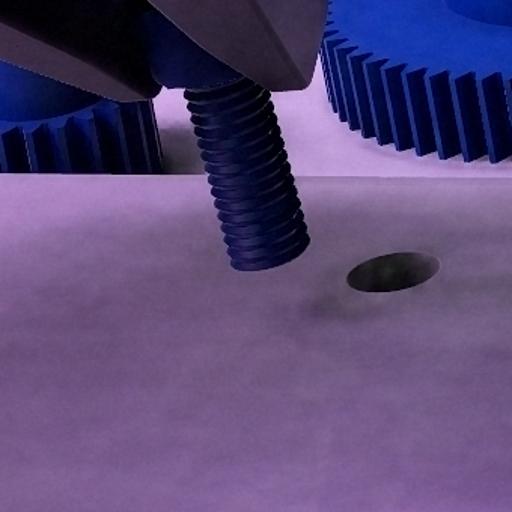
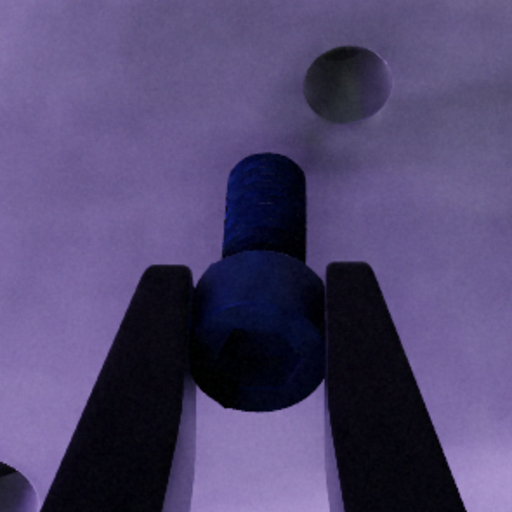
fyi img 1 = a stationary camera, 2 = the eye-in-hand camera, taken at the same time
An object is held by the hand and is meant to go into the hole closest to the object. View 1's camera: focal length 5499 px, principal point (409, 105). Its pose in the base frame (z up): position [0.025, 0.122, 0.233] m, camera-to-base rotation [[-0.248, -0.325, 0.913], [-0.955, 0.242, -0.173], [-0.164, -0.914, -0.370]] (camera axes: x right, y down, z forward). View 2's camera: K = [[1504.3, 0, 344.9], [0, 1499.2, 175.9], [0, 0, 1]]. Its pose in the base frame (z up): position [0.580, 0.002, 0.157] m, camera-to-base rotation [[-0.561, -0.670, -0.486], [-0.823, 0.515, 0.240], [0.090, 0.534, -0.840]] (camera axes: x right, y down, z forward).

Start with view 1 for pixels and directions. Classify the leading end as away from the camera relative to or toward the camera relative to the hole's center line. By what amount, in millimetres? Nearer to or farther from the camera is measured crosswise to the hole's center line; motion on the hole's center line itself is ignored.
Toward, 3.4 mm
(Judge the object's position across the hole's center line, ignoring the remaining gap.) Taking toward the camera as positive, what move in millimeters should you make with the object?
-3.4 mm
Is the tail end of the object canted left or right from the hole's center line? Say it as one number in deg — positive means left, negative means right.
4
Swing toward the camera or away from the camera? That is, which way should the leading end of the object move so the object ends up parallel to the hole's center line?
Away
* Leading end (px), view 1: (270, 253)
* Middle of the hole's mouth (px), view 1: (393, 271)
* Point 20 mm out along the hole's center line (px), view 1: (358, 83)
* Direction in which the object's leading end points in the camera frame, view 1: [0.23, 0.91, 0.34]
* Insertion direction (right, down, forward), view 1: [0.16, 0.91, 0.37]
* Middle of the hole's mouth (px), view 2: (348, 85)
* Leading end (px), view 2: (266, 182)
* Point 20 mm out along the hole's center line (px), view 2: (367, 189)
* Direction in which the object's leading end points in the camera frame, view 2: [-0.01, -0.54, 0.84]
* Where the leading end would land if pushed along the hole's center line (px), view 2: (264, 153)
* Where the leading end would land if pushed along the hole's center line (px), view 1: (280, 306)
